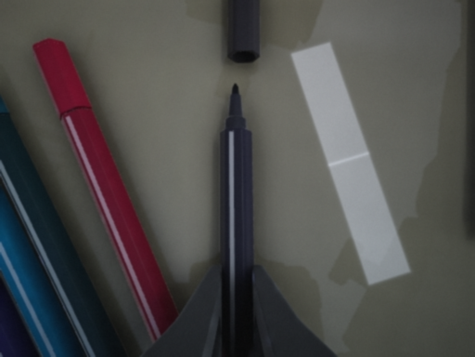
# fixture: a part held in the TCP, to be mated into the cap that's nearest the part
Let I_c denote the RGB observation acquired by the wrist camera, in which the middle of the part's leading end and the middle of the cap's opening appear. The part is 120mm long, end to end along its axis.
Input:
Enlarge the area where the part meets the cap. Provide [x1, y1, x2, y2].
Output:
[140, 30, 290, 180]
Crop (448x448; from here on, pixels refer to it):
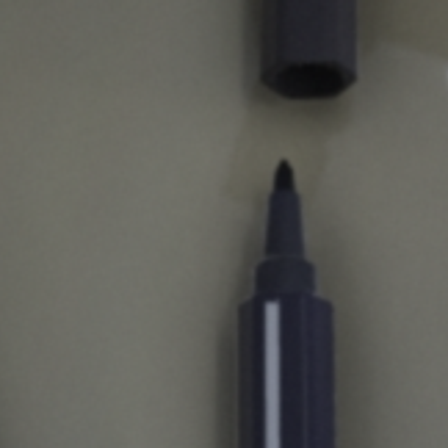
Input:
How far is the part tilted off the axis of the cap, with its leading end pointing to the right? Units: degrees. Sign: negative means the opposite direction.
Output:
-1
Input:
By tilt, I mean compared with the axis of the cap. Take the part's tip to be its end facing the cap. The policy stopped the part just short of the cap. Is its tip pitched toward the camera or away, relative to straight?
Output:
Its tip is pitched away from the camera.
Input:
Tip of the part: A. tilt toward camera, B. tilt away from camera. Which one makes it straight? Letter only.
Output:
A
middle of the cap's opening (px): [308, 80]
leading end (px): [283, 158]
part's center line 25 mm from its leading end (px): [285, 367]
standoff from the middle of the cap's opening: 9.6 mm
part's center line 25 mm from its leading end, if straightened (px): [283, 370]
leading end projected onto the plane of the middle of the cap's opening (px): [284, 80]
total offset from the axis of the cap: 2.9 mm
